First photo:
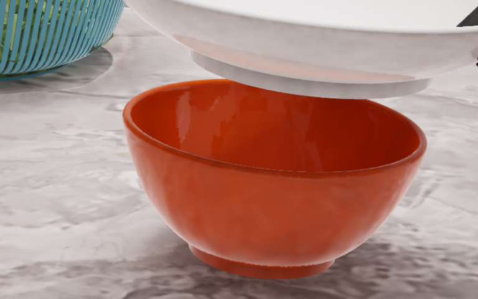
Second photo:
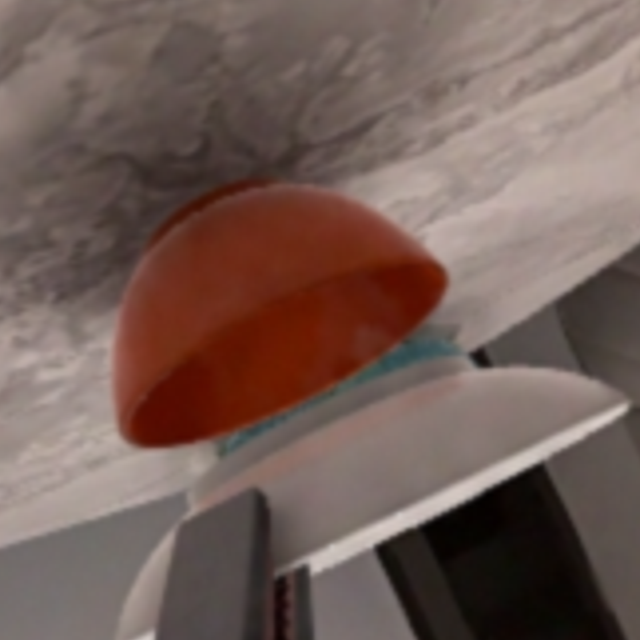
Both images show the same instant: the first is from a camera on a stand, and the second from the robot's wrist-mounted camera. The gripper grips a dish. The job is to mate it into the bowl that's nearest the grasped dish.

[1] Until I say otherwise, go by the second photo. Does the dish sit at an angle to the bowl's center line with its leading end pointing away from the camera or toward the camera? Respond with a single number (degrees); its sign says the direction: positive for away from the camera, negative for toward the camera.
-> 0
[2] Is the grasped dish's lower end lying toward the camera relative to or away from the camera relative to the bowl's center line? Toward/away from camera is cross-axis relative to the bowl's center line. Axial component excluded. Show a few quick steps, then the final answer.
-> The second photo: leading end at (330, 433), bowl at (289, 365)
The first photo: leading end at (310, 62), bowl at (275, 121)
Let g be the gap along the axis, d the offset away from the second photo's camera, and s the offset to the right in the second photo
s ≈ 1.9 mm
In the second photo it looks 22.0 mm out along the axis: 0.96 g + 0.26 d = 22.0
In the first photo it looks 10.4 mm across the axis (right is positive): -0.55 d - 0.83 s = 10.4
Solving: g = 28.8 mm, d = -21.8 mm
=> Toward
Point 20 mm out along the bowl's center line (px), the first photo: (280, 70)
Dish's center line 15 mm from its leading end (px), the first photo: (315, 21)
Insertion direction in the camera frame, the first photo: [-0.09, 0.94, 0.32]
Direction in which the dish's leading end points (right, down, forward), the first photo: [-0.10, 0.94, 0.32]
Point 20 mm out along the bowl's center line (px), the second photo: (317, 421)
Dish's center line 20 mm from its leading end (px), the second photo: (361, 497)
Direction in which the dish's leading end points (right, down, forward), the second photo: [-0.41, -0.89, 0.19]
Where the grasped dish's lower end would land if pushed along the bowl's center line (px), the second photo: (286, 344)
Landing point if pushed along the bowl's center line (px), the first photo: (302, 139)
